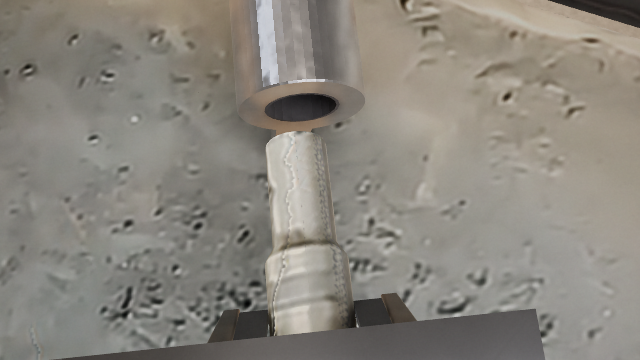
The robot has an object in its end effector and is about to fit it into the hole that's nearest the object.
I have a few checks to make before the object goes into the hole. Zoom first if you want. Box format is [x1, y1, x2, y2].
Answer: [100, 30, 430, 360]
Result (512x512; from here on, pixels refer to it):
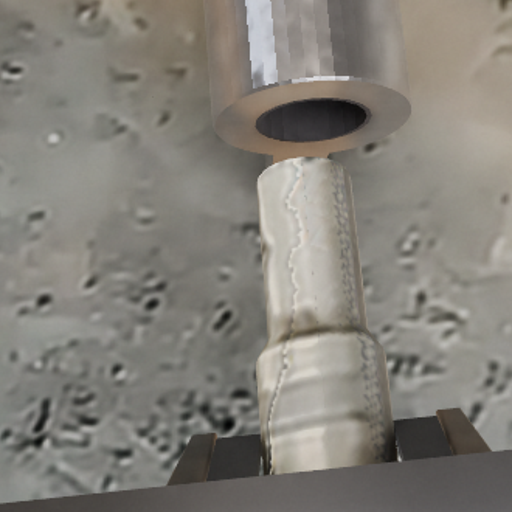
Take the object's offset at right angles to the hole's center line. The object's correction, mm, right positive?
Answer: 3.1 mm
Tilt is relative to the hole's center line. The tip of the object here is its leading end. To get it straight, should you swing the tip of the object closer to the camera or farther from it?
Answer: closer
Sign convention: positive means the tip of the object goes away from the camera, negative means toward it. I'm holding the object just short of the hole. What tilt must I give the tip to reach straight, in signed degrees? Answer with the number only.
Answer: -8
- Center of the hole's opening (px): [313, 121]
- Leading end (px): [303, 177]
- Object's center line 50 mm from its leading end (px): [328, 436]
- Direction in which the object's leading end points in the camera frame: [-0.10, -0.91, 0.39]
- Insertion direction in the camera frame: [-0.10, -0.96, 0.26]
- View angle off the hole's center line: 68 degrees
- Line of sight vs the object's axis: 64 degrees
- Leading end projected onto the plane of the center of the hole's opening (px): [297, 122]
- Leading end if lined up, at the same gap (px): [319, 176]
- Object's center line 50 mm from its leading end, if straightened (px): [328, 442]
